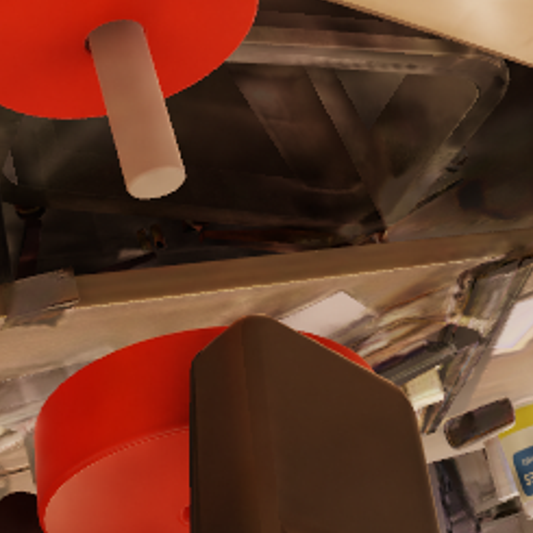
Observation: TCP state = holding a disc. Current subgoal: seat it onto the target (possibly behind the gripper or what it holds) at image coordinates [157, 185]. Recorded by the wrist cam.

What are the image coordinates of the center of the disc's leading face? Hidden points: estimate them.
(208, 423)
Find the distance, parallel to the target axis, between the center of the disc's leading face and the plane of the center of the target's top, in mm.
27.4 mm
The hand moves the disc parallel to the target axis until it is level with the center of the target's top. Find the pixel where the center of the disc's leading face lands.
(144, 197)
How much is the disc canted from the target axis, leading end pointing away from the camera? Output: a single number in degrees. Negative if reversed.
16.3
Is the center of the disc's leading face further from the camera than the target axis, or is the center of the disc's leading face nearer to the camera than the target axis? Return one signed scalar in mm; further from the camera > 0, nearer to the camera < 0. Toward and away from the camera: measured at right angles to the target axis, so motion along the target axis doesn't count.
2.0
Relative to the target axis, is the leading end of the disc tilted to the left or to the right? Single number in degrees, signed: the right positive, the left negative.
6.5
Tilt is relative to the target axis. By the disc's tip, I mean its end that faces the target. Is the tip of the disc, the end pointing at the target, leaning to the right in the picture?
Yes
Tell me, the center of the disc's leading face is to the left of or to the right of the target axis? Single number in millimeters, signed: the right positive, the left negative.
-1.8
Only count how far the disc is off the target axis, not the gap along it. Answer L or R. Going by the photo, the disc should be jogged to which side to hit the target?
R
